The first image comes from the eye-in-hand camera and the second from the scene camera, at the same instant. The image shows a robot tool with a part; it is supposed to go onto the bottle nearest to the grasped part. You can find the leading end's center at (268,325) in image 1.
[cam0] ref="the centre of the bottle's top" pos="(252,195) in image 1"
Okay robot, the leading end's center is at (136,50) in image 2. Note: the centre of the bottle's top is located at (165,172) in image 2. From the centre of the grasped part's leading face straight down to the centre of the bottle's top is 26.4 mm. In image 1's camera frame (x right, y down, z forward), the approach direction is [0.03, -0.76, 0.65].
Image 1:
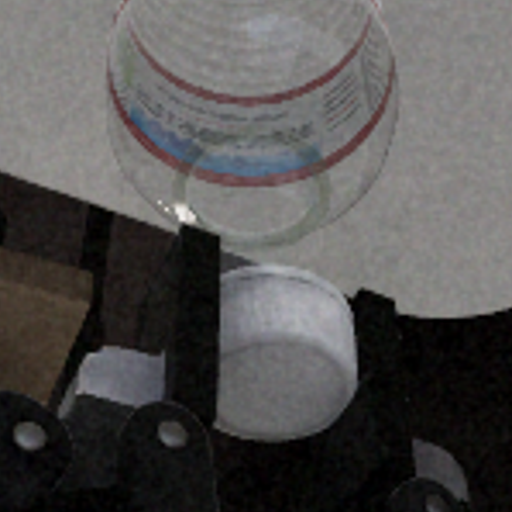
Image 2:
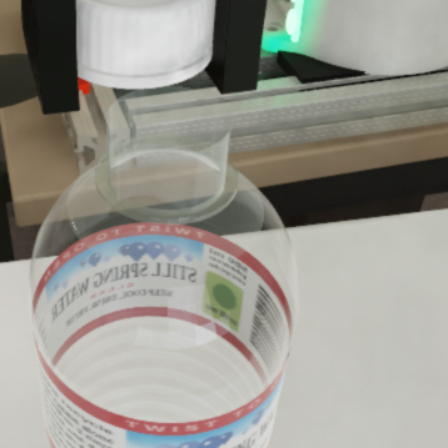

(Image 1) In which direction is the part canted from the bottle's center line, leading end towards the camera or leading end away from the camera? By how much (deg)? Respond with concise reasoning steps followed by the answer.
If it were straight, the part would be seen about 47° from end-on
It's seen about 46° from end-on
Its back end leans 47 - 46 = 1° towards the camera, so its leading end points away from the camera
Answer: Away, 1°
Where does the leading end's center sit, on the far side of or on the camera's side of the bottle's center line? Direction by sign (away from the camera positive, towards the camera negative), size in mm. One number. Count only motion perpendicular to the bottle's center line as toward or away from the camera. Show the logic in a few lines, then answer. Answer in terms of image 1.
Image 1: leading end at (268,325), bottle at (252,195)
Image 2: leading end at (136,50), bottle at (165,172)
Let g be the gap along the axis, d the offset away from image 1's camera, and s the offset to the right in image 1
s ≈ 2.5 mm
In image 1 it looks 22.0 mm out along the axis: 0.63 g + 0.78 d - 0.01 s = 22.0
In image 2 it looks -6.6 mm across the axis (right is positive): -0.68 d - 0.73 s = -6.6
Solving: g = 26.3 mm, d = 7.0 mm
Answer: 7.0
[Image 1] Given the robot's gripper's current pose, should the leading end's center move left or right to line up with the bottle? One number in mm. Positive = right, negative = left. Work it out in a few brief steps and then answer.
Leading end at (268,325), bottle at (252,195)
Gap along the axis ≈ 26.4 mm
Pushed straight on, it lands at (266,224)
Its miss has a component of 13.3 px right
Scale that way ≈ 5.34 px/mm
Offset = 13.3 / 5.34 = 2.5 mm
Answer: -2.5
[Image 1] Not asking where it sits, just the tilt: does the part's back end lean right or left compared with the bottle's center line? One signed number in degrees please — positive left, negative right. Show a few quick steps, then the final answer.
Leading end at (268,325)
10 mm back along its center line: (269,369)
If it were straight, that would be at (269,370)
The difference has a component of 0.1 px left
At about 6.12 px/mm, that's 0.1 / 6.12 = 0.0 mm
Its back end leans asin(0.0 / 10) = 0° that way
Answer: 0
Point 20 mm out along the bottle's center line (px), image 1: (253,269)
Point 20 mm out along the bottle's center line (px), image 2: (169,89)
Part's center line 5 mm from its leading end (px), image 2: (136,26)
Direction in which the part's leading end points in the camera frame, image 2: [0.04, 0.78, 0.62]
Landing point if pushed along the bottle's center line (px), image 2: (135,161)
